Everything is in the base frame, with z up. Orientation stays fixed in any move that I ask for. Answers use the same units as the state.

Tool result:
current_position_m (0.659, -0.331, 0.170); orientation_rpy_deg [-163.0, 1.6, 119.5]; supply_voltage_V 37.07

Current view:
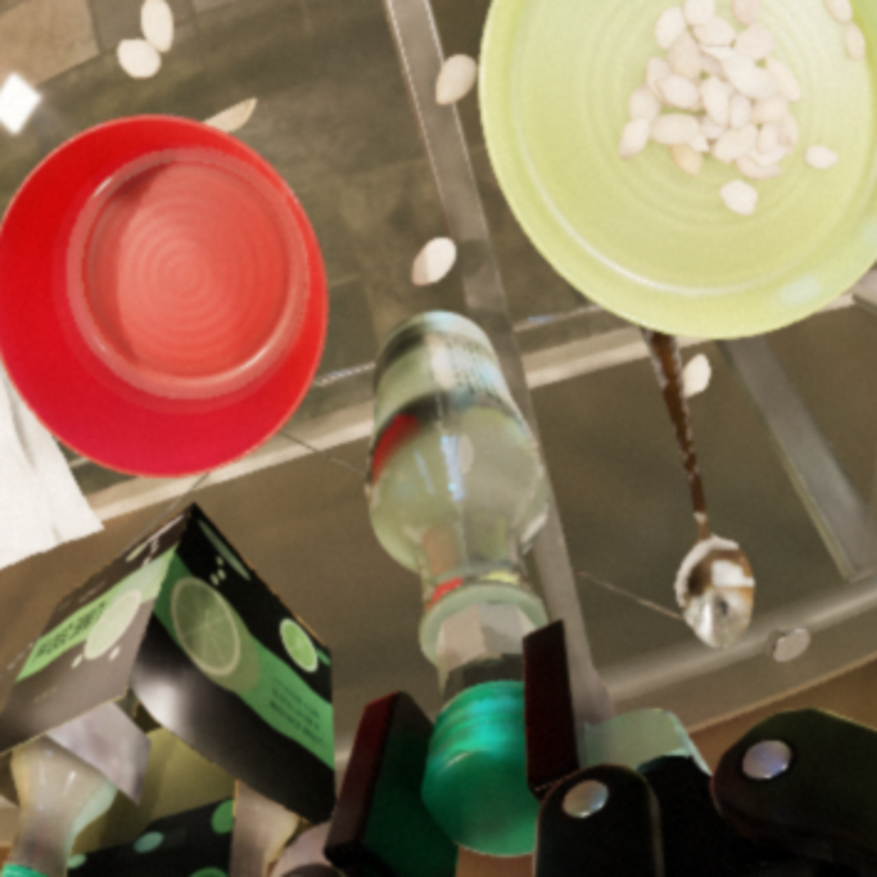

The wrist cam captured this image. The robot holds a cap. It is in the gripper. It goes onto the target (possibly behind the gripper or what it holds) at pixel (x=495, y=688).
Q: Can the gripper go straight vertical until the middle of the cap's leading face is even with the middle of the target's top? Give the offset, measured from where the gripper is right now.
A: (0.000, 0.000, -0.012)
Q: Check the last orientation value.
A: [-163.0, 1.6, 119.5]
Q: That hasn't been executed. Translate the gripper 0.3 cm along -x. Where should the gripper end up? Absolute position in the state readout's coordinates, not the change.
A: (0.656, -0.331, 0.170)
